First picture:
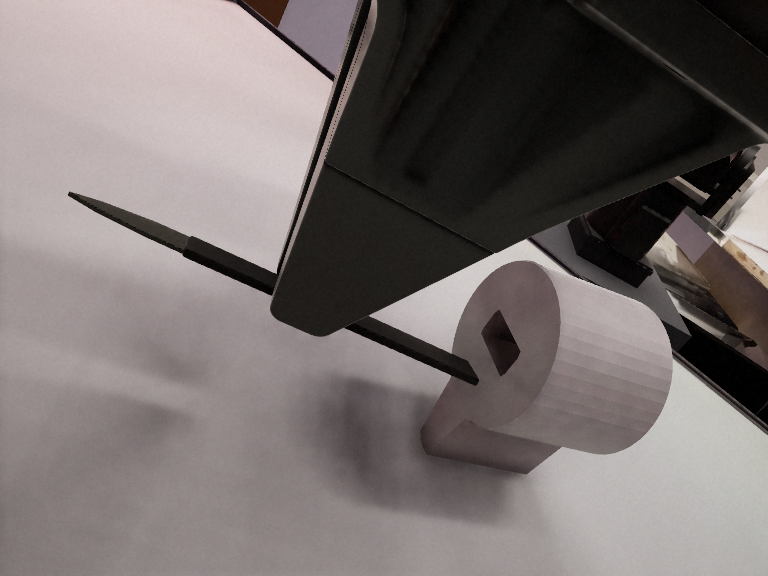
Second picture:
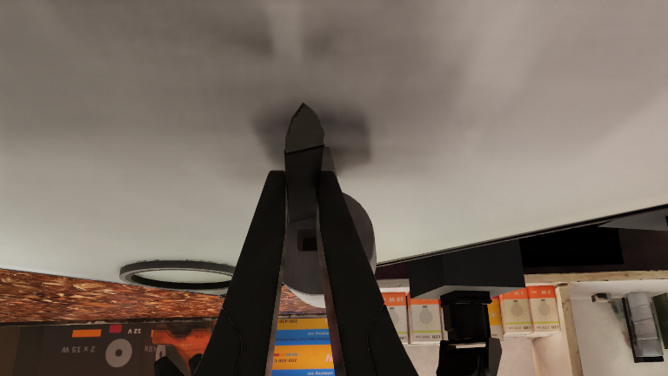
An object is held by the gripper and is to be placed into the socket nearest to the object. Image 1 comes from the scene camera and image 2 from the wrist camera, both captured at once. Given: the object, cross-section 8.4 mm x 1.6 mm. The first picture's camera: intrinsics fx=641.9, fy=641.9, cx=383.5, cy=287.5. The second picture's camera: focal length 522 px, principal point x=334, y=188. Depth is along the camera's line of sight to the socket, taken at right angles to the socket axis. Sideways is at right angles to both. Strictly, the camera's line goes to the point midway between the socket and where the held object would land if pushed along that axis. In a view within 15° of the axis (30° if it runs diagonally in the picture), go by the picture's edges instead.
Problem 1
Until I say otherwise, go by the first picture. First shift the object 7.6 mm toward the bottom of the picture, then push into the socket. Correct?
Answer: Not yet. That move goes the wrong way. Swing the object's back end 7.9° toward the bottom of the picture and 6.4° toward the viewer, pivoting on its leading end. Roll it 14.8° clockwise, as seen from its back end. Shift the object 7.6 mm toward the top of the picture. Then slide it straight in.

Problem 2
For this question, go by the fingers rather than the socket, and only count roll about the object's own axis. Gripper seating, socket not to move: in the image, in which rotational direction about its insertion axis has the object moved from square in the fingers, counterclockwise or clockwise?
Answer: Counterclockwise

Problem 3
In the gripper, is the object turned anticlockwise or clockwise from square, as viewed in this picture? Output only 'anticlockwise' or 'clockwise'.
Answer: anticlockwise
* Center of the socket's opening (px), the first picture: x=499, y=342
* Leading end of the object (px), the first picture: x=472, y=373
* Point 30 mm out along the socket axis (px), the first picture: x=371, y=303
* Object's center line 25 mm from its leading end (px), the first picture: x=363, y=324
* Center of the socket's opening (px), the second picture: x=318, y=239
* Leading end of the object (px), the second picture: x=301, y=218
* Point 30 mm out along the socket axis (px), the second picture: x=304, y=211
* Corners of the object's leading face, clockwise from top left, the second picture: x=287, y=219, x=313, y=212, x=314, y=217, x=288, y=223
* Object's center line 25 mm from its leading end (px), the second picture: x=302, y=195
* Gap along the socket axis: 4.9 mm
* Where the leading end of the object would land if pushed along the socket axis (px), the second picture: x=303, y=222
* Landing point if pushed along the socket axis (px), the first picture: x=492, y=378

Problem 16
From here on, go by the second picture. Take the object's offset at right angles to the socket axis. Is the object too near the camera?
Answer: No

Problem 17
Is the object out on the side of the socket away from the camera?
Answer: Yes
